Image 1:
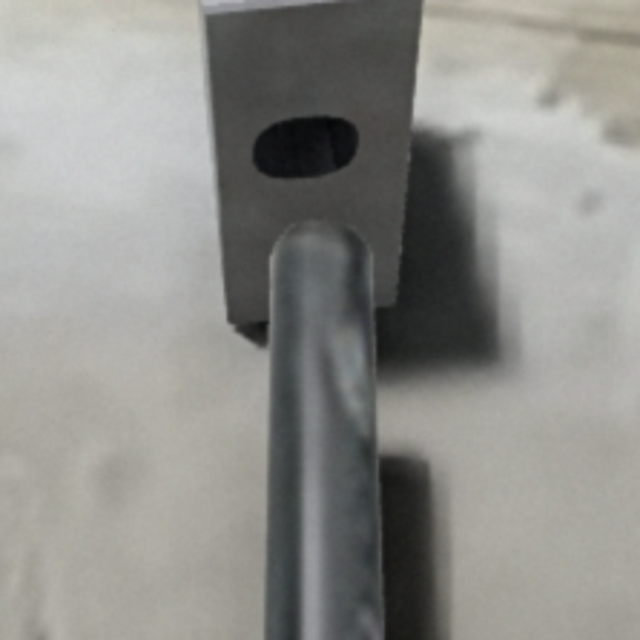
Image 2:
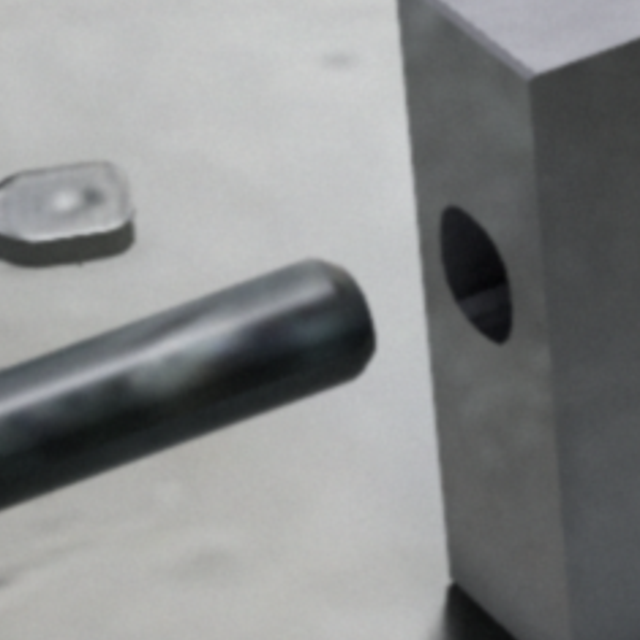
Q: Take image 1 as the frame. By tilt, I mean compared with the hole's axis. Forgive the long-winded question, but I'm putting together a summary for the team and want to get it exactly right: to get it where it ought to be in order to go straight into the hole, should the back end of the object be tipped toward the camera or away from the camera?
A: Toward
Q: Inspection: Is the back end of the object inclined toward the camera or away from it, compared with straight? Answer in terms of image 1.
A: The back end is inclined 5° away from the camera.
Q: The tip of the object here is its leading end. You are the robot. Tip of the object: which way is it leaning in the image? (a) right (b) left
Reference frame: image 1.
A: a
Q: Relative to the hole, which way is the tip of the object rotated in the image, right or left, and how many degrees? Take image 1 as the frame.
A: Right, 9 degrees
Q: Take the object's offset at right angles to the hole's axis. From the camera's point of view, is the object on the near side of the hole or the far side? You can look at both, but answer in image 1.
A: The near side.
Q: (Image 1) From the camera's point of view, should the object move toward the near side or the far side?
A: Toward the far side.
